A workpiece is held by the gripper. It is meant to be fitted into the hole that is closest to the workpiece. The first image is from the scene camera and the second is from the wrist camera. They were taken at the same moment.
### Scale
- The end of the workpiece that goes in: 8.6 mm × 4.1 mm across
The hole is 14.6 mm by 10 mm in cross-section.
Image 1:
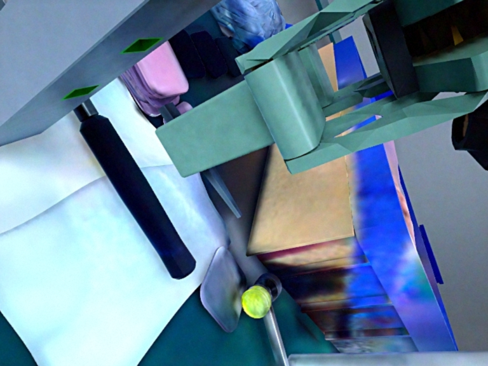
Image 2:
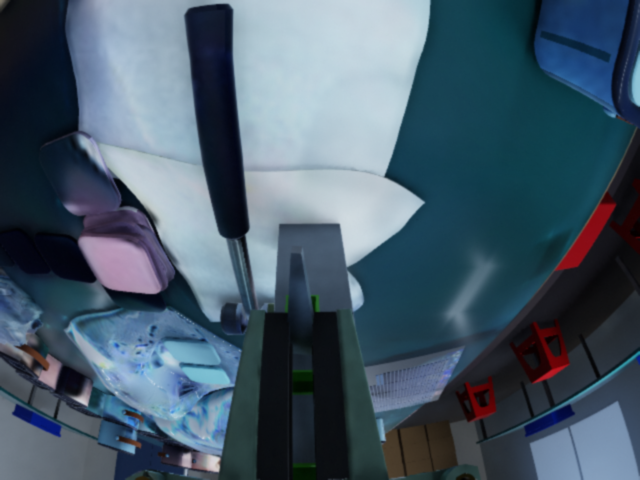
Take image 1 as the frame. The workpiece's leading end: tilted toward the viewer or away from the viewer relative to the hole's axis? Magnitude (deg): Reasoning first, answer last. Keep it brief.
If it were straight, the workpiece would be seen about 86° from end-on
It's seen about 83° from end-on
Its tail end leans 86 - 83 = 3° toward the viewer, so its leading end points away from the viewer
=> 3 degrees away
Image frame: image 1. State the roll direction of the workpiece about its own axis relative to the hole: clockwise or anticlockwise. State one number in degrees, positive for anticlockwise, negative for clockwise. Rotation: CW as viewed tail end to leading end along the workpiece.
-7
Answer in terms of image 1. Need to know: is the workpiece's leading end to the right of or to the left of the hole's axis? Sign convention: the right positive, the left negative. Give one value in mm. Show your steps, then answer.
Leading end at (165, 105), hole at (142, 45)
Gap along the axis ≈ 24.5 mm
Pushed straight in, it lands at (134, 51)
Its miss has a component of 9.5 px to the left
Scale that way ≈ 2.44 px/mm
Offset = 9.5 / 2.44 = 3.9 mm
=> -3.9
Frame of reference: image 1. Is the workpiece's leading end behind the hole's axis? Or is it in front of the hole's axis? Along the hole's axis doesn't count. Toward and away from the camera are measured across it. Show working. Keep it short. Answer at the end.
Image 1: leading end at (165, 105), hole at (142, 45)
Image 2: leading end at (303, 350), hole at (304, 382)
Let g be the gap along the axis, d the offset away from image 1's camera, and s the offset to the right in image 1
s ≈ -3.9 mm
In image 1 it looks 24.4 mm out along the axis: 0.97 g + 0.25 d = 24.4
In image 2 it looks -0.2 mm across the axis (right is positive): -0.83 d - 0.56 s = -0.2
Solving: g = 24.4 mm, d = 2.9 mm
=> behind
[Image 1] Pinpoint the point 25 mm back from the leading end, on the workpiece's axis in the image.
(197, 153)
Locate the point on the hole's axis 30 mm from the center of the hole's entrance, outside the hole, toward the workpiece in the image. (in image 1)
(179, 112)
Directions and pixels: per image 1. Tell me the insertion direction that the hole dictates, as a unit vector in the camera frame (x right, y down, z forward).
[-0.45, -0.85, -0.26]
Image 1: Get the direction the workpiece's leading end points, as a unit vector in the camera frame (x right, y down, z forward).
[-0.53, -0.81, -0.23]
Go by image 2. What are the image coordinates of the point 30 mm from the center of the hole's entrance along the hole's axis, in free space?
(303, 355)
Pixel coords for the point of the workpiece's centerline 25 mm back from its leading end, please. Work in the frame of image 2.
(301, 323)
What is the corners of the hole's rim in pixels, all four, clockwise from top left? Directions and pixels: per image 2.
(288, 372), (320, 371), (321, 391), (288, 392)
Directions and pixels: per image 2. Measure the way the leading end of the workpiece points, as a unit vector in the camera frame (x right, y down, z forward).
[-0.02, 0.66, 0.75]
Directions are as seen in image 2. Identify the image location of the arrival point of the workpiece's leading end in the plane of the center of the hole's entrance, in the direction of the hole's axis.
(303, 372)
